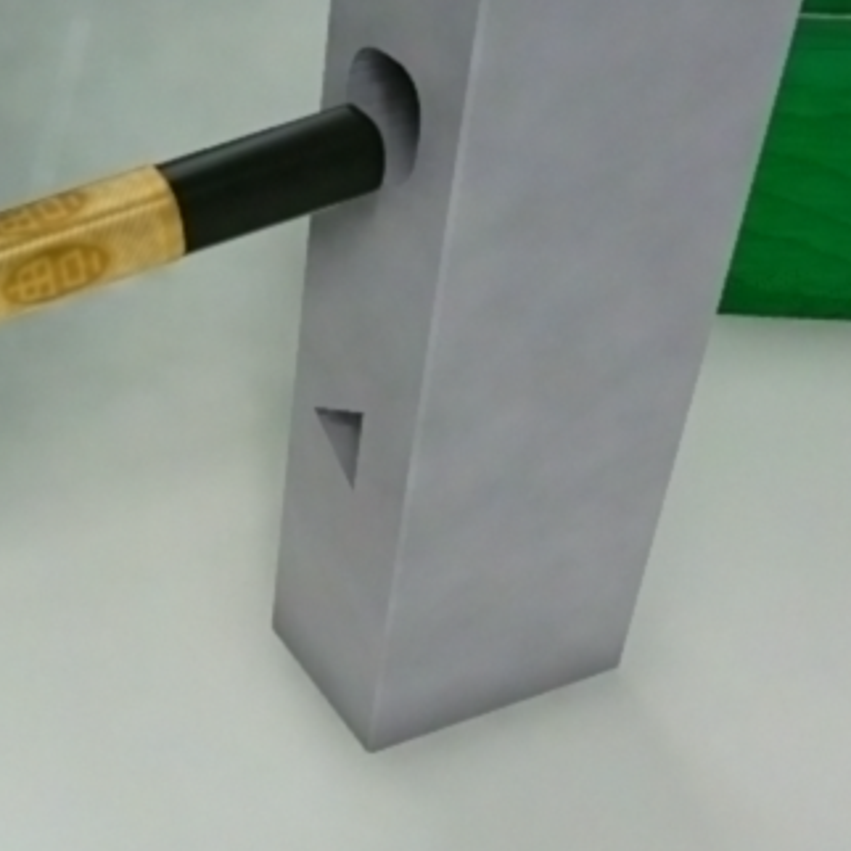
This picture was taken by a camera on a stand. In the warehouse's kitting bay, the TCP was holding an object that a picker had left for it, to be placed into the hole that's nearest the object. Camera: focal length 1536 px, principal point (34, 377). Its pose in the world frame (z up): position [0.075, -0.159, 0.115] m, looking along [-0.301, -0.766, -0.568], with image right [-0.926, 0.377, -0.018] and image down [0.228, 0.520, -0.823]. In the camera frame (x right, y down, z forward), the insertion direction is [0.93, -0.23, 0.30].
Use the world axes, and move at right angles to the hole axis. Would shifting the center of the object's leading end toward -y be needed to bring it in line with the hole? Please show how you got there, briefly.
Move toward the bottom of the picture ≈ -2.0 mm, along [0.00, 0.50, -0.87]
Move away from the viewer ≈ 0.4 mm, along [0.00, -0.87, -0.50]
y: -2.0 × 0.5 + 0.4 × -0.87 = -1.3 mm
Answer: yes

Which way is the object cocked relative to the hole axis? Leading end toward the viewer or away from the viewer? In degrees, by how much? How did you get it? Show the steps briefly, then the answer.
If it were straight, the object would be seen about 59° from end-on
It's seen about 67° from end-on
Its tail end leans 67 - 59 = 8° away from the viewer, so its leading end points toward the viewer
Answer: toward, 8°

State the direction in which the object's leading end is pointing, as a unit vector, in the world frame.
[-0.98, 0.08, 0.16]

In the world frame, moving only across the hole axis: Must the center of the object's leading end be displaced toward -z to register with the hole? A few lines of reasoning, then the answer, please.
Move toward the bottom of the picture ≈ -2.0 mm, along [0.00, 0.50, -0.87]
Move away from the viewer ≈ 0.4 mm, along [0.00, -0.87, -0.50]
z: -2.0 × -0.87 + 0.4 × -0.5 = 1.5 mm
Answer: no

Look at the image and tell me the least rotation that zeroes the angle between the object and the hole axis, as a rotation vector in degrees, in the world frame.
[0, -9, 4]

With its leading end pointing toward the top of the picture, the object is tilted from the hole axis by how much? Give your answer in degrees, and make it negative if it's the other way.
6

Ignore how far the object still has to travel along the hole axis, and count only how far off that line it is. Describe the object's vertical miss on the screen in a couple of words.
Too far down

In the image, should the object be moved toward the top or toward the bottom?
Top

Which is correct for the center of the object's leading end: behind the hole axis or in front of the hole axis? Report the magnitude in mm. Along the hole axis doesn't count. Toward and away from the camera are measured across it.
in front, 0.4 mm

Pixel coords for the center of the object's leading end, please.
(370, 144)

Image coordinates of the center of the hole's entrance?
(381, 116)

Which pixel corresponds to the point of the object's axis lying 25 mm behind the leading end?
(70, 242)

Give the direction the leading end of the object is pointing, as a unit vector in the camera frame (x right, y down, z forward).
[0.94, -0.32, 0.15]

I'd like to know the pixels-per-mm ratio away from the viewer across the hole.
7.0

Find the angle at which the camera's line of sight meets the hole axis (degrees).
58°

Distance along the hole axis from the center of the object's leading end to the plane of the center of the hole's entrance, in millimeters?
1.7 mm

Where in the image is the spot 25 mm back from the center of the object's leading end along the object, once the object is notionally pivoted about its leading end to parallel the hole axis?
(75, 207)

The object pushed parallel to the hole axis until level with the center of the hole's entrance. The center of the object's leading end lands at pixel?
(388, 140)

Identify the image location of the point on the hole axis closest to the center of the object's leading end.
(362, 120)
